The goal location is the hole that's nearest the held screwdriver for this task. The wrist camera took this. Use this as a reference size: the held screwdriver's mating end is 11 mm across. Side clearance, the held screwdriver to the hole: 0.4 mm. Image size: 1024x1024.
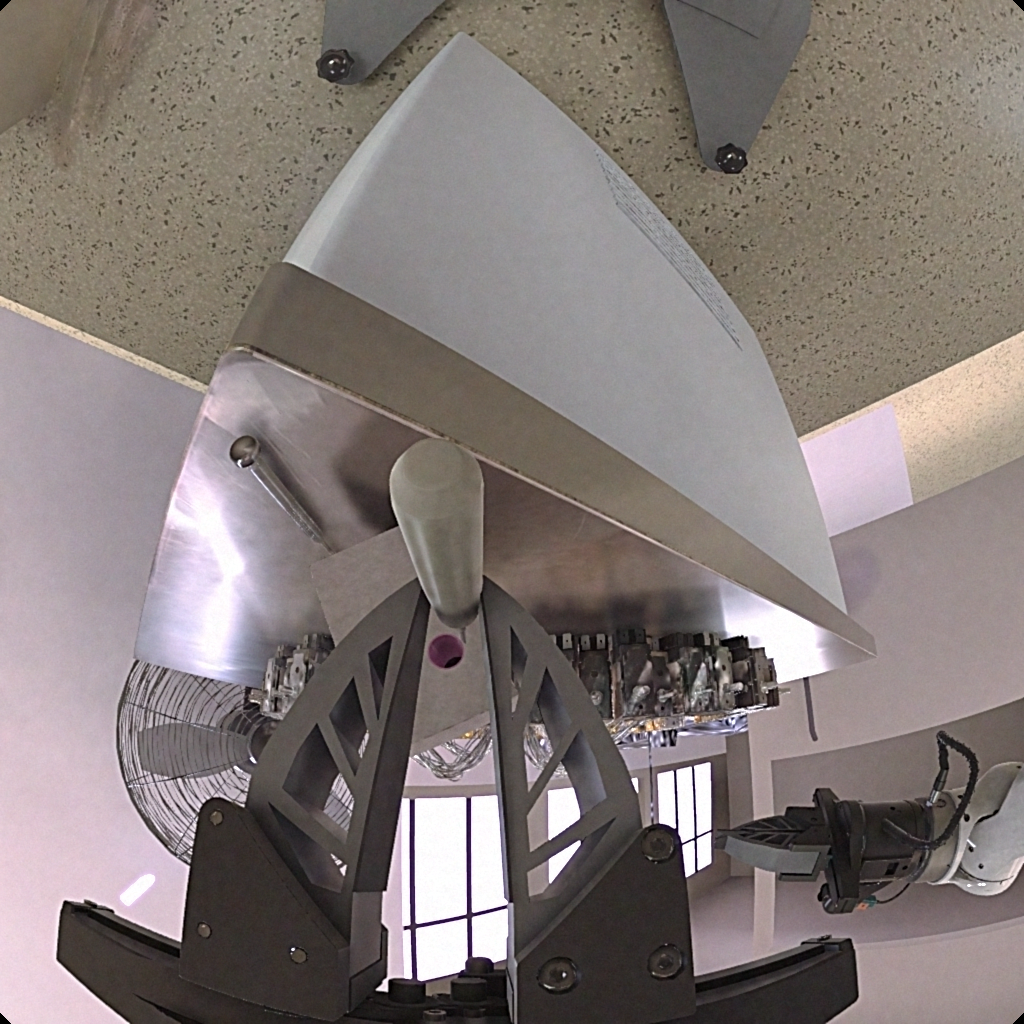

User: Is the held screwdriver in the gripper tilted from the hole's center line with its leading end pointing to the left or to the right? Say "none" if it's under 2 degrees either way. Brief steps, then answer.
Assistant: Leading end at [463, 642]
50 mm back along its center line: [454, 589]
If it were straight, that would be at [442, 591]
The difference has a component of 11.6 px to the right
At about 4.52 px/mm, that's 11.6 / 4.52 = 2.6 mm
Its back end leans asin(2.6 / 50) = 3° that way, so its leading end points to the left
=> left

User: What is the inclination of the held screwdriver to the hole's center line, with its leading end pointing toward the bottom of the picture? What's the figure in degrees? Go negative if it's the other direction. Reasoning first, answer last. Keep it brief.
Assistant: Leading end at [463, 642]
50 mm back along its center line: [454, 589]
If it were straight, that would be at [442, 591]
The difference has a component of 2.9 px toward the top of the picture
At about 4.32 px/mm, that's 2.9 / 4.32 = 0.7 mm
Its back end leans asin(0.7 / 50) = 1° that way, so its leading end points toward the bottom of the picture
=> 1

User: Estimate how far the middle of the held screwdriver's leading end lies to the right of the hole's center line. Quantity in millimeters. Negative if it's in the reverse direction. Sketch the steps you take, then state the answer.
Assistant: Leading end at [463, 642], hole at [445, 651]
Gap along the axis ≈ 15.3 mm
Pushed straight in, it lands at [468, 651]
Its miss has a component of 22.2 px to the right
Scale that way ≈ 2.89 px/mm
Offset = 22.2 / 2.89 = 7.7 mm
=> 7.7
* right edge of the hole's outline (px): [462, 651]
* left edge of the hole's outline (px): [428, 650]
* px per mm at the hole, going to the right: 2.9
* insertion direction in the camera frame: [0.00, 0.47, 0.89]
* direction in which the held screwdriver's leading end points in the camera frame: [-0.05, 0.48, 0.88]
